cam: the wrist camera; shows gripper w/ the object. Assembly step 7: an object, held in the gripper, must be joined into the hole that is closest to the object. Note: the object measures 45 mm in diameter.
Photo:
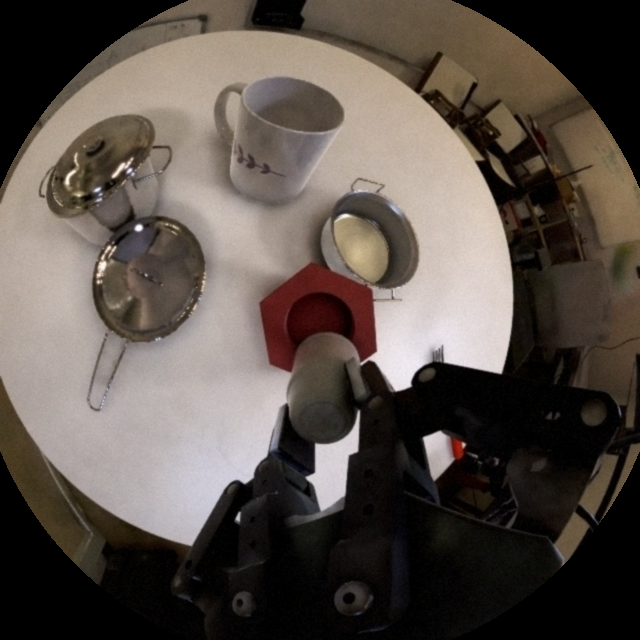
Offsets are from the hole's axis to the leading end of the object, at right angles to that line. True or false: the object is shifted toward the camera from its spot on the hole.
False

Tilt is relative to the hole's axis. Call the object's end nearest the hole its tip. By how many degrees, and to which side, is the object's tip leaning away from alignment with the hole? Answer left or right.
4 degrees, right

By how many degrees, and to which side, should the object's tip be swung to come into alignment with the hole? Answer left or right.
4 degrees, left

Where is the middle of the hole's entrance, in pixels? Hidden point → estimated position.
(319, 328)

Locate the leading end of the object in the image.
(326, 363)

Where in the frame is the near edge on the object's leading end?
(323, 331)

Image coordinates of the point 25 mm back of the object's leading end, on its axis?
(325, 377)

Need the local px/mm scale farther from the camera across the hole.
1.4

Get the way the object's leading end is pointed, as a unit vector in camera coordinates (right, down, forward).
[0.05, -0.16, 0.99]

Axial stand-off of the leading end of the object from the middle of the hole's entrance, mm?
Can't tell exactly when looking along the axis: probably 0 to 16 mm. A side view would help.

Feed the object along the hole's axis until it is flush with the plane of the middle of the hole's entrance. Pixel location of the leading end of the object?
(326, 360)

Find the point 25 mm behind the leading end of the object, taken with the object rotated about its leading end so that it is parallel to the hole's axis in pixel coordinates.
(328, 378)

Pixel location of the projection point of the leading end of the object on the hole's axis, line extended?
(319, 329)
